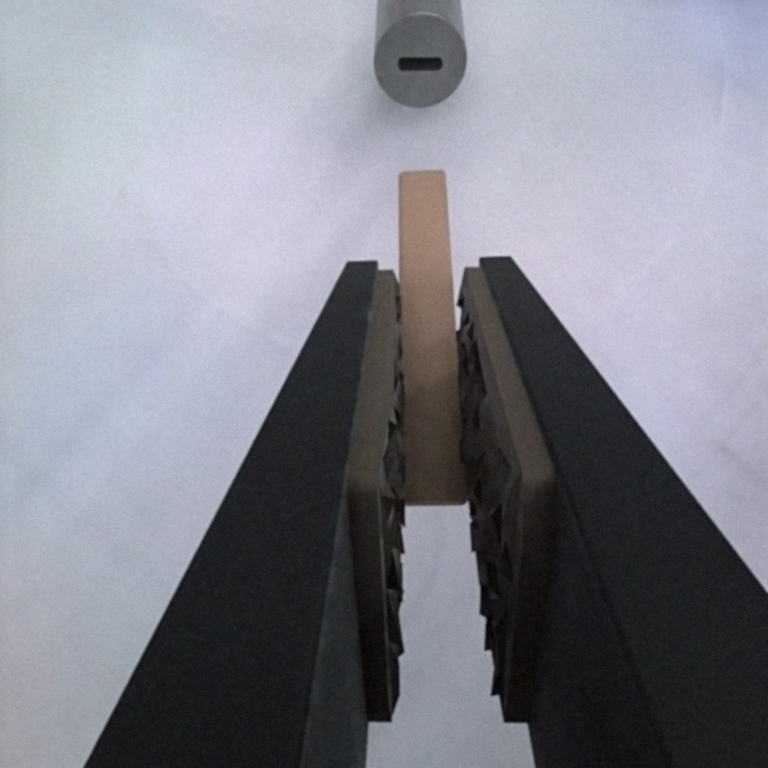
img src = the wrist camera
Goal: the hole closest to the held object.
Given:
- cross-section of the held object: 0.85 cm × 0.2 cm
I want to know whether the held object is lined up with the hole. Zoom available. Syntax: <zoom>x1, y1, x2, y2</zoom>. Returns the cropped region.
<zoom>270, 0, 560, 290</zoom>
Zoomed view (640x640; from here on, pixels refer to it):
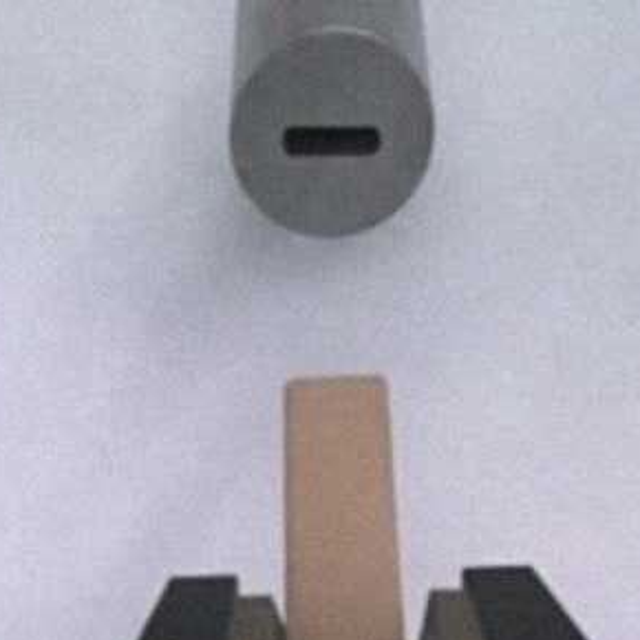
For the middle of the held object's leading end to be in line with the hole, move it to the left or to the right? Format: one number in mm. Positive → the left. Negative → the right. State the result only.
0
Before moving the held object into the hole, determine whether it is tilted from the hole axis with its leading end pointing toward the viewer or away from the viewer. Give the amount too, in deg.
Toward, 2.9°
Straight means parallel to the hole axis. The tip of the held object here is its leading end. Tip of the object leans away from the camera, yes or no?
No
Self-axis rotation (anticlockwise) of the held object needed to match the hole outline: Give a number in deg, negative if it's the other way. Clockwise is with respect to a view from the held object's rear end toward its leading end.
-2.1
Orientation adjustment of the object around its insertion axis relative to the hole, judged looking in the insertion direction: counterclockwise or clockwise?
clockwise
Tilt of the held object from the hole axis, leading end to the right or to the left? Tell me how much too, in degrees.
Left, 0.4°
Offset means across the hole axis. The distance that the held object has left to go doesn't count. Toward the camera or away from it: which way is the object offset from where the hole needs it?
Away
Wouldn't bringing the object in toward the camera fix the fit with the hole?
Yes
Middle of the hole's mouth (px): (331, 141)
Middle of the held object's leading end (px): (335, 382)
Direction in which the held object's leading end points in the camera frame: [0.01, -0.84, 0.54]
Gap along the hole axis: 30 mm
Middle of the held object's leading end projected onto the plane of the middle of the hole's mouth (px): (330, 193)
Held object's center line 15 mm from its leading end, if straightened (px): (338, 502)
